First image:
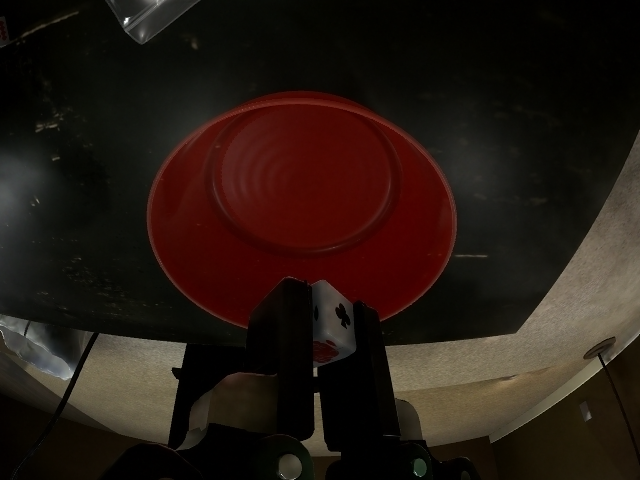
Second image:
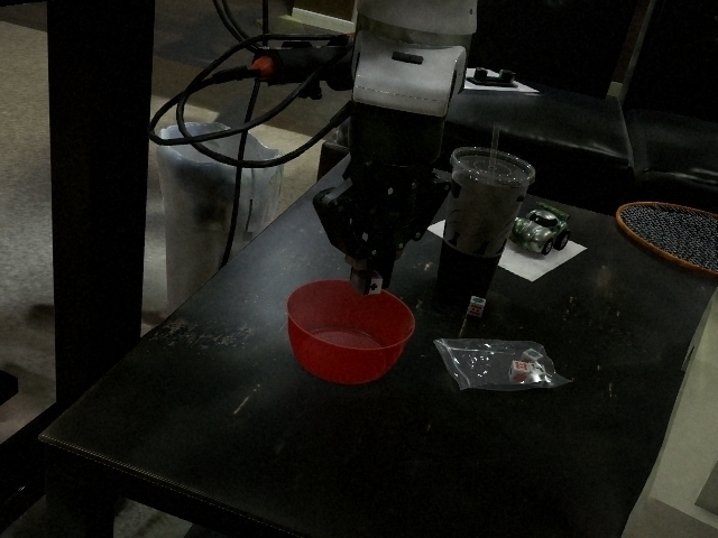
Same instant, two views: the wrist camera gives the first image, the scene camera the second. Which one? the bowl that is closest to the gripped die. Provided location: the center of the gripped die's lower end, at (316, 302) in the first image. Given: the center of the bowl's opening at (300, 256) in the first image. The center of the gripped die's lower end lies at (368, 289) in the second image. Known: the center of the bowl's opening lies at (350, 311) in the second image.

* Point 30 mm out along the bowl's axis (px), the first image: (298, 325)
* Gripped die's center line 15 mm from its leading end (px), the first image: (318, 349)
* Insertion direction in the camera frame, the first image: [-0.02, -0.68, 0.73]
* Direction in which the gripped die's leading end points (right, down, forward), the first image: [-0.03, -0.68, 0.73]
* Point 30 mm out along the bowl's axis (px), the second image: (356, 283)
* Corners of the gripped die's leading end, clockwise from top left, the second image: (357, 285), (373, 284), (380, 294), (363, 295)
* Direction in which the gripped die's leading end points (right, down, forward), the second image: [-0.17, 0.87, 0.47]
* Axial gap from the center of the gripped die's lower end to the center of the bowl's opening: 30.3 mm
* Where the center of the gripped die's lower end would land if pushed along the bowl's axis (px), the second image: (362, 318)
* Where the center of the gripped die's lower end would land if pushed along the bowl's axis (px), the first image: (315, 230)

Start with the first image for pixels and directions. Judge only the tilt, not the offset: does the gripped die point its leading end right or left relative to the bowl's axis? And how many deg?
Left, 1 degree

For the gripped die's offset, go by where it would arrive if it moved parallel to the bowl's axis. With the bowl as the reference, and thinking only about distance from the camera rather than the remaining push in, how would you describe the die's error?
Closer to the camera than the target

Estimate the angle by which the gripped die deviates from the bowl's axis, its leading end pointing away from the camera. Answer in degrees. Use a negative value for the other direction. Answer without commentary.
0

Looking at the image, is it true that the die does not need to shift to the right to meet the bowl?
Yes

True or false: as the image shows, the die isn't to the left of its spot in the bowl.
True
